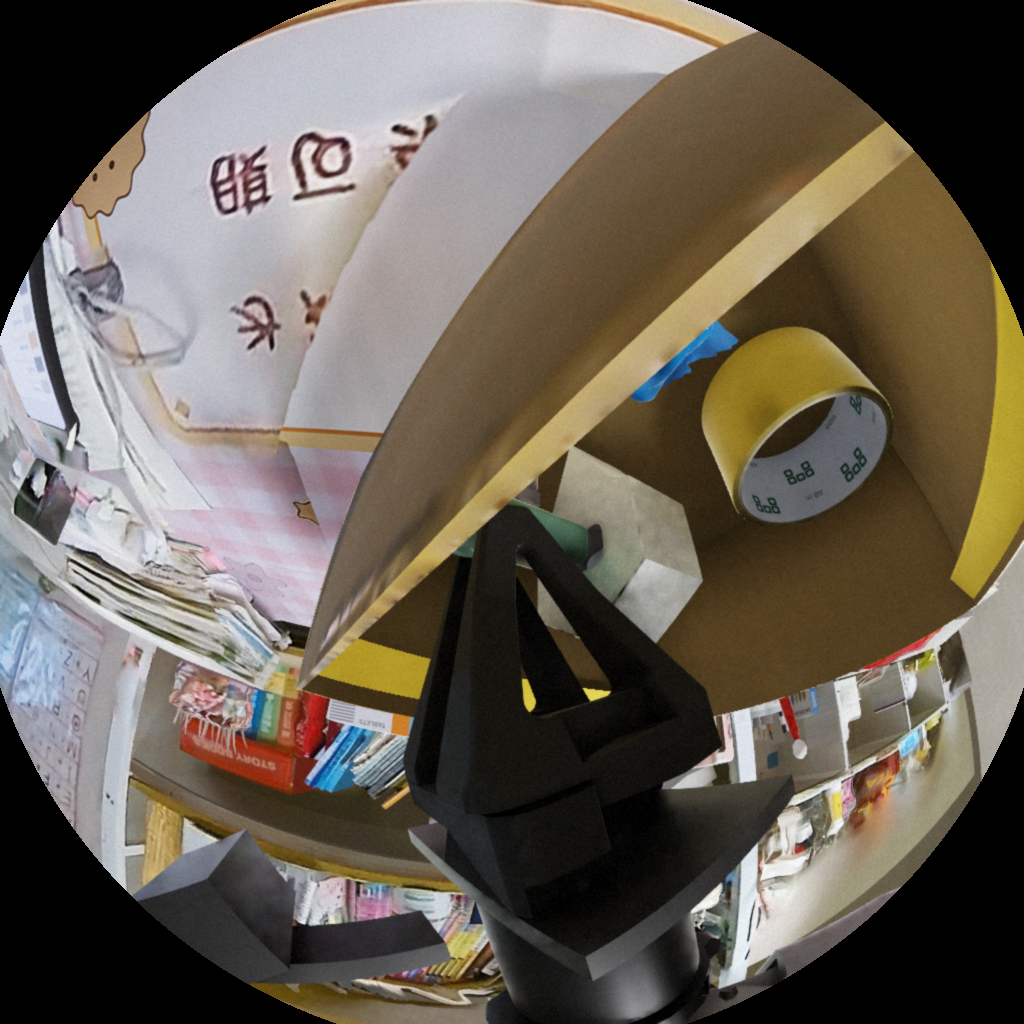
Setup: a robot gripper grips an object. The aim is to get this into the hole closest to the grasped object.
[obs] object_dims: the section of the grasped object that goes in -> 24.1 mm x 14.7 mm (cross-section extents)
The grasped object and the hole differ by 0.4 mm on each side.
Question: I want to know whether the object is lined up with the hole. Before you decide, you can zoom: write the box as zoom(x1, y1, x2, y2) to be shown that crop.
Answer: zoom(510, 490, 640, 620)
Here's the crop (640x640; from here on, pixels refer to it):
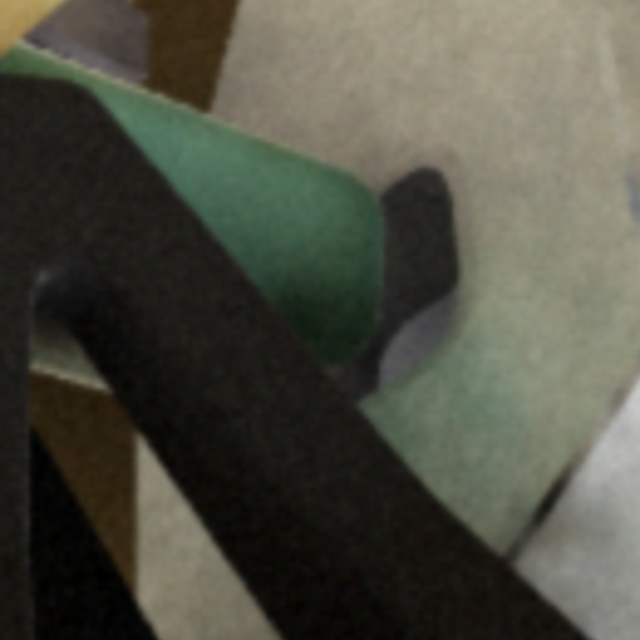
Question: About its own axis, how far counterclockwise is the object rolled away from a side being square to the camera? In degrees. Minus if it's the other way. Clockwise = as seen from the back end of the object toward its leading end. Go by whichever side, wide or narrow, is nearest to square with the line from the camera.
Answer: 25.2
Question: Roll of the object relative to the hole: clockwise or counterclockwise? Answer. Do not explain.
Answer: clockwise
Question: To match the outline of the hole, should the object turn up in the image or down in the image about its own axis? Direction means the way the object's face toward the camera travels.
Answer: up
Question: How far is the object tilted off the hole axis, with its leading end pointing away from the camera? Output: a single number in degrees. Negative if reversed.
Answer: -0.3
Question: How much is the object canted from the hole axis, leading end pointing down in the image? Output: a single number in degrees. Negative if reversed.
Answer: -0.4
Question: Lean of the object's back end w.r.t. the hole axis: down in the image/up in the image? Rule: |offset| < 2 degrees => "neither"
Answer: neither
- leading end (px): (309, 312)
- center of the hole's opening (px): (345, 314)
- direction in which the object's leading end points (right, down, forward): [0.87, 0.32, 0.37]
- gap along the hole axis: 2 mm
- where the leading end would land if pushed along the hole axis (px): (330, 320)
